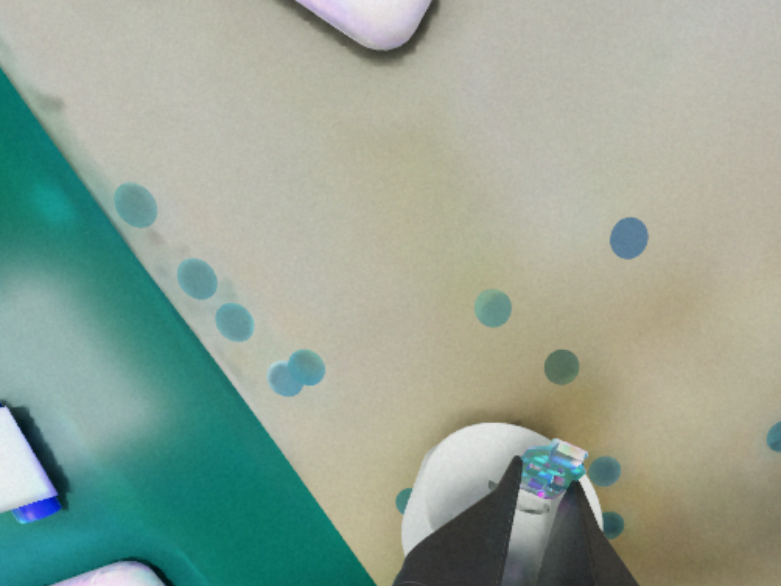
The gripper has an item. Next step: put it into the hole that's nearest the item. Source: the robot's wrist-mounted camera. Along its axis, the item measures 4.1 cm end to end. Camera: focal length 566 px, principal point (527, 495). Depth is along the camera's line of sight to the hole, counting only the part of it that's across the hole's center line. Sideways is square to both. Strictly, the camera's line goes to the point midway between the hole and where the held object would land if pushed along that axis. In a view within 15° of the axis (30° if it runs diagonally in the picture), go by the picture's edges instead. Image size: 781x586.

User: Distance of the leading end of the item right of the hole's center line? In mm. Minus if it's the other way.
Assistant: 0

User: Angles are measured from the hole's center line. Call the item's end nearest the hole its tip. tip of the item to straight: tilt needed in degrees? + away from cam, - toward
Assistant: -11.2°
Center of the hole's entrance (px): (518, 501)
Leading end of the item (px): (526, 491)
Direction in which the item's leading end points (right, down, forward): [-0.34, 0.32, 0.88]
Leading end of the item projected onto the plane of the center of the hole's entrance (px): (519, 500)
